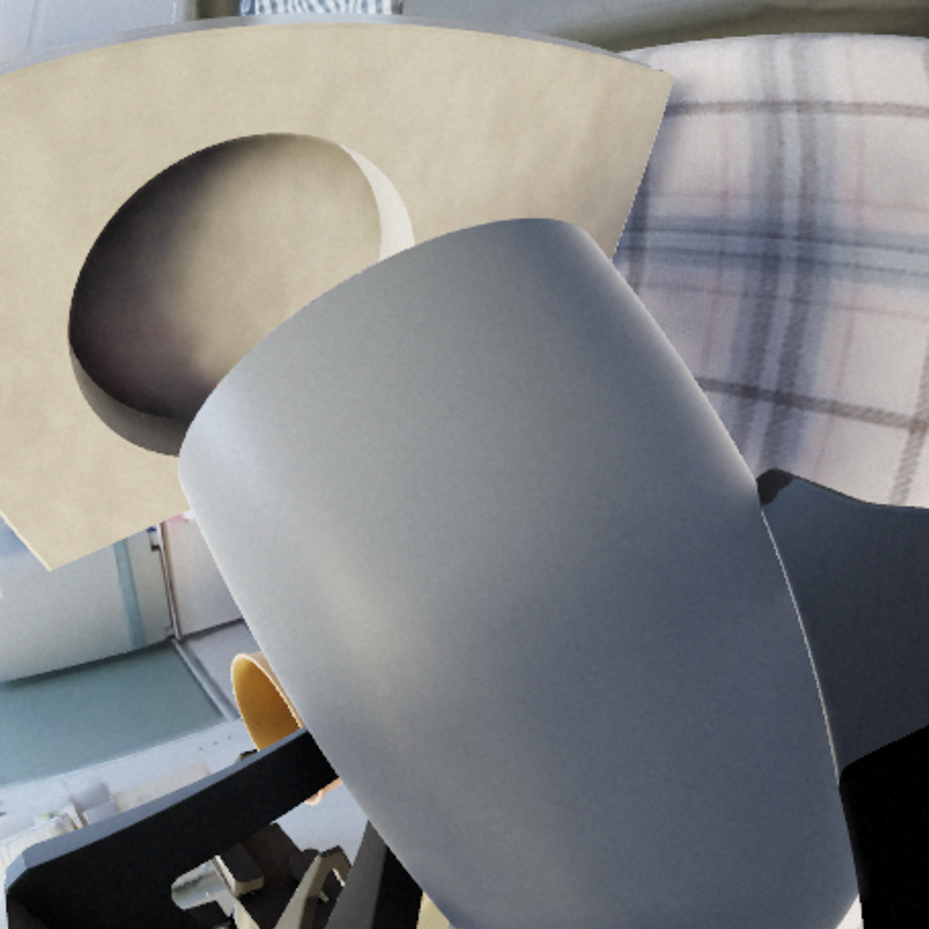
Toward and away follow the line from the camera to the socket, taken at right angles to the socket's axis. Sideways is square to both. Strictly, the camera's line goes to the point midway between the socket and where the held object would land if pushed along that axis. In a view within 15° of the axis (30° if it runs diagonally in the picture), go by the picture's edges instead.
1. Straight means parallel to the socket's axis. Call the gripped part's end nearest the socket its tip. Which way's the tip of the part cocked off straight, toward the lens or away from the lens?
Toward
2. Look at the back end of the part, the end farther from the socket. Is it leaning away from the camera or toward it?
Away
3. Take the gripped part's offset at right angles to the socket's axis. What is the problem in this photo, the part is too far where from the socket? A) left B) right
B
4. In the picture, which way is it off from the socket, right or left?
right
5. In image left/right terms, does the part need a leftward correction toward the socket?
Yes
